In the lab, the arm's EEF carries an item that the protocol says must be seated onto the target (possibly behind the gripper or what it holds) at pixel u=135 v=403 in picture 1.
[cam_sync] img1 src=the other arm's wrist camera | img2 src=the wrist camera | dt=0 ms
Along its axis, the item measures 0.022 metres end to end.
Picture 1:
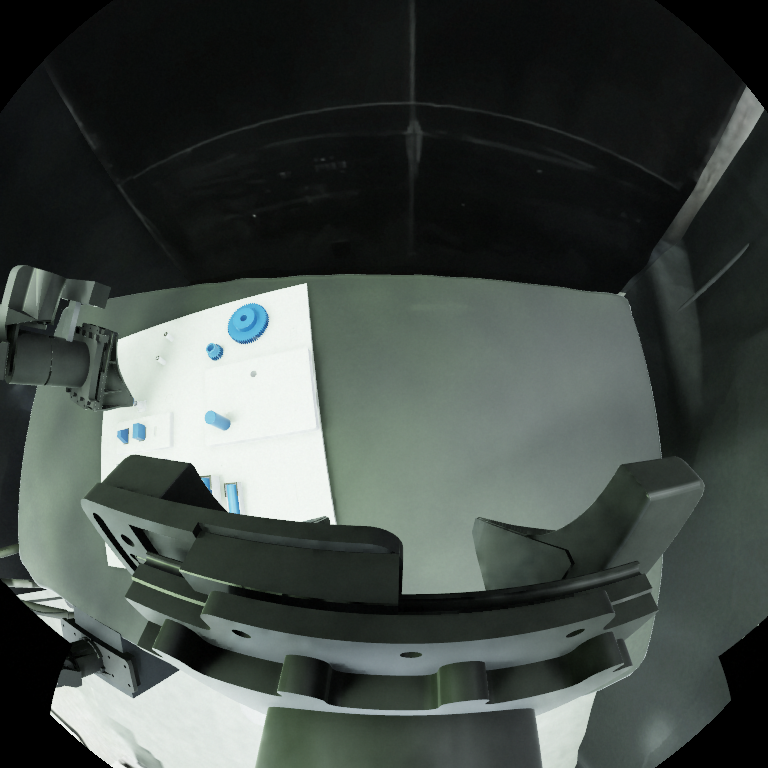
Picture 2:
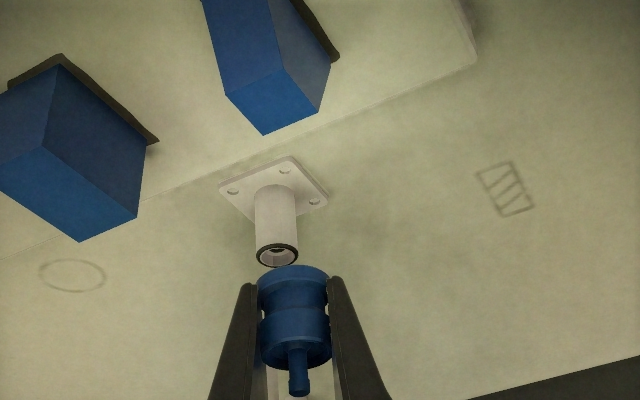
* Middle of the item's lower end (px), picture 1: [131, 401]
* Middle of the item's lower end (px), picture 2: [292, 283]
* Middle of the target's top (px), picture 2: [277, 257]
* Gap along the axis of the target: 6.4 mm
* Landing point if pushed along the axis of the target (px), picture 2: [291, 255]
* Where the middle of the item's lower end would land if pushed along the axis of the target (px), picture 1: [134, 403]
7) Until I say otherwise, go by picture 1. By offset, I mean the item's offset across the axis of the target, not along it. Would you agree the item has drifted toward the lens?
No
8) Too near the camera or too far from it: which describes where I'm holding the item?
Too far from it.
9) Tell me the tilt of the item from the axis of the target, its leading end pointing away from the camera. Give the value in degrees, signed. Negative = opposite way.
0
